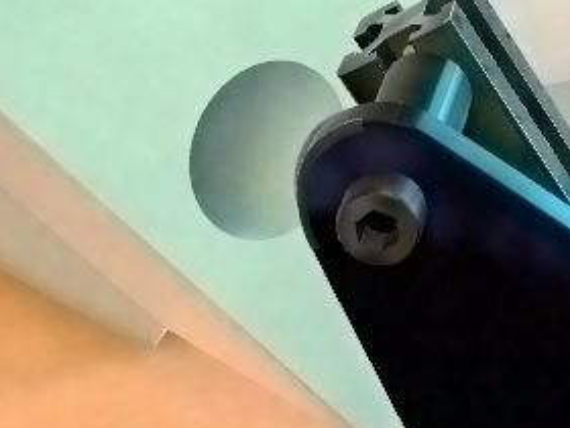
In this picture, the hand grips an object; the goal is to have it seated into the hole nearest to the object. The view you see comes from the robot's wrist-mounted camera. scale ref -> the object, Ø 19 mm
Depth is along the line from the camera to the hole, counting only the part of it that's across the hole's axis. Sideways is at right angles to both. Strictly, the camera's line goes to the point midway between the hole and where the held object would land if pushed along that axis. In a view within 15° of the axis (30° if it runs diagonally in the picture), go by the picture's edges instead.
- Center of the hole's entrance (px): (270, 150)
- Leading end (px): (335, 177)
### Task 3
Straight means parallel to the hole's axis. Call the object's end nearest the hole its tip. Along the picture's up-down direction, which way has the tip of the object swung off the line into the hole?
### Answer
Downward
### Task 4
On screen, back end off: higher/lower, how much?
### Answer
Higher, 12°
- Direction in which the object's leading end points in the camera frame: [-0.79, -0.02, 0.61]
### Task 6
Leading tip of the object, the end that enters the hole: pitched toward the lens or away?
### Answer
Toward the lens
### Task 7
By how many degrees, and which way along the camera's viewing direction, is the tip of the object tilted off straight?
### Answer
7° toward the camera
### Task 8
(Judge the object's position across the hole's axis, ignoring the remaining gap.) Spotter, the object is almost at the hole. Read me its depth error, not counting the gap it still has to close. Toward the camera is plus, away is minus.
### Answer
-2 mm
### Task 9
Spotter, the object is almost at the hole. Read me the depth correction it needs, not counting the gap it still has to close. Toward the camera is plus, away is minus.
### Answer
+2 mm
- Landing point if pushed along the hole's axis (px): (285, 156)
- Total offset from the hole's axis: 2 mm
